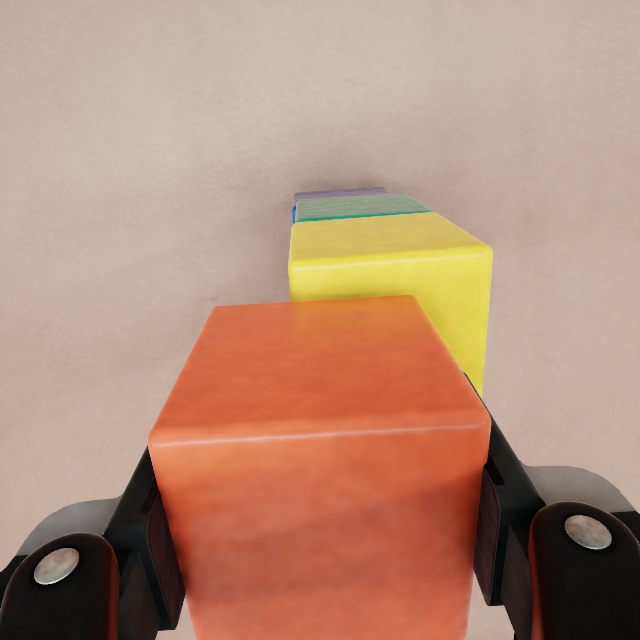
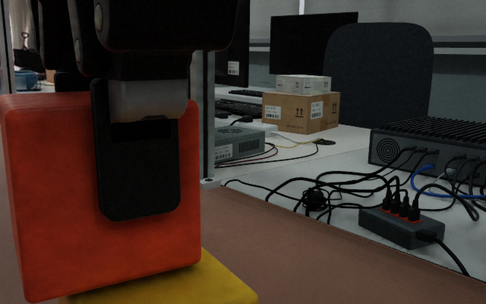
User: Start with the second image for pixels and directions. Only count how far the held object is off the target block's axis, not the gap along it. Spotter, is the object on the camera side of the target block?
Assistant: No
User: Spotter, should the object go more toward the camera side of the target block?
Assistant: Yes
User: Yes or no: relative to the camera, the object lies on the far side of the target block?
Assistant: Yes
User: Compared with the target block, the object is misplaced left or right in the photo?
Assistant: Left
